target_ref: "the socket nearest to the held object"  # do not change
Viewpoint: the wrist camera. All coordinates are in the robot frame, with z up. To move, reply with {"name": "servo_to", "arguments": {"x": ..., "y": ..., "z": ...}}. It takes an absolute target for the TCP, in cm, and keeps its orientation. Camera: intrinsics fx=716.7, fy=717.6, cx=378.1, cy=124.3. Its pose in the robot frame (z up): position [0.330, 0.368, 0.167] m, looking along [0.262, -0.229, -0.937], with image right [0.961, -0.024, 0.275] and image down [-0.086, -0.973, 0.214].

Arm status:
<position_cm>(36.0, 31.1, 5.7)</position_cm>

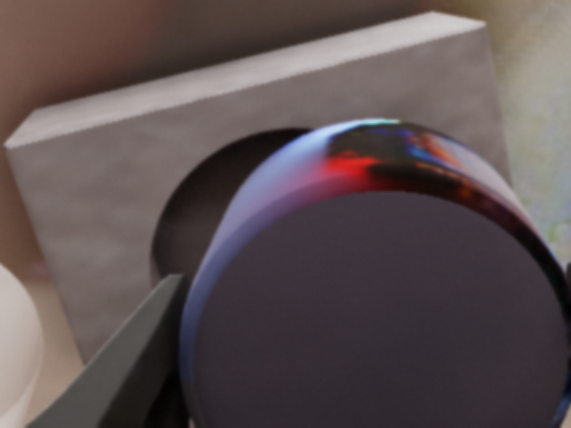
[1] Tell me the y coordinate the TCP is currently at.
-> 31.1

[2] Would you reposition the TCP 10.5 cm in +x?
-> {"name": "servo_to", "arguments": {"x": 46.5, "y": 31.1, "z": 5.7}}
